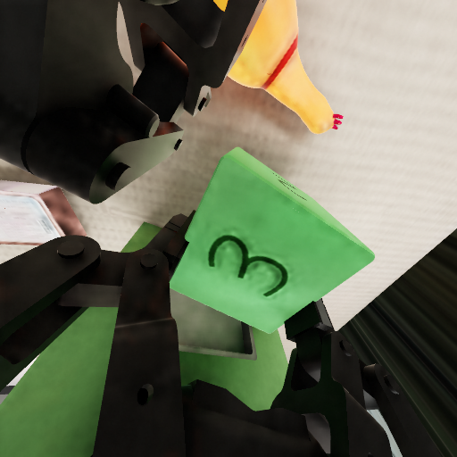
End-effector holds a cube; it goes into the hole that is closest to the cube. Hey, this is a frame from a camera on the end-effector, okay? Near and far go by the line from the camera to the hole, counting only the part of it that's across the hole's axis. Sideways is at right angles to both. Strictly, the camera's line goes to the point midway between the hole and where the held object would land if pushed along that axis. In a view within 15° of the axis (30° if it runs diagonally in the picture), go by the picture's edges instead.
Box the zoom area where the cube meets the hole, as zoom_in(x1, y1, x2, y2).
zoom_in(60, 90, 340, 370)
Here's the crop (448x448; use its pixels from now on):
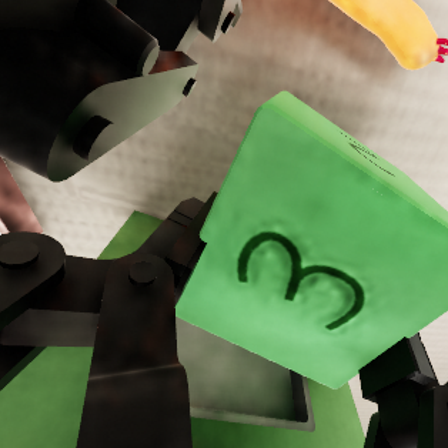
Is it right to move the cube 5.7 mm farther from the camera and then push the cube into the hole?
No. That move goes the wrong way. Swing the cube's rear end 4.2° left, pivoting on its leading end. Twist it 9.8° counterclockwise, as seen from its rear end. Shift the cube 5.7 mm closer to the camera. Then guide it straight in.
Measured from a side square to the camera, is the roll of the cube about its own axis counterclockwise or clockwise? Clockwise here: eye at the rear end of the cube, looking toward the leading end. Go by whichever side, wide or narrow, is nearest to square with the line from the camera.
Counterclockwise
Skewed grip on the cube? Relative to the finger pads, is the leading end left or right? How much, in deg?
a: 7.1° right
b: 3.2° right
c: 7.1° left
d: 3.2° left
d
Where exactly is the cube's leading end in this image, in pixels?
(266, 286)
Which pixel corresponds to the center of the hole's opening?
(235, 330)
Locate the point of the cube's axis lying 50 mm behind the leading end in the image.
(333, 208)
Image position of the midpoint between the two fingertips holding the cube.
(297, 256)
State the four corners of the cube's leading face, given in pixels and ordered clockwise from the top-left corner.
(220, 215), (321, 271), (335, 392), (163, 314)
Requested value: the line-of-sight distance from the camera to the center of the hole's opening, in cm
13.9 cm
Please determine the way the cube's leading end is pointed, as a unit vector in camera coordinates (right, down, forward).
[-0.51, 0.72, 0.47]
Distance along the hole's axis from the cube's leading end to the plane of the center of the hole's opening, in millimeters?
30.0 mm
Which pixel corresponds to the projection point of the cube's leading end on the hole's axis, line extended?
(261, 292)
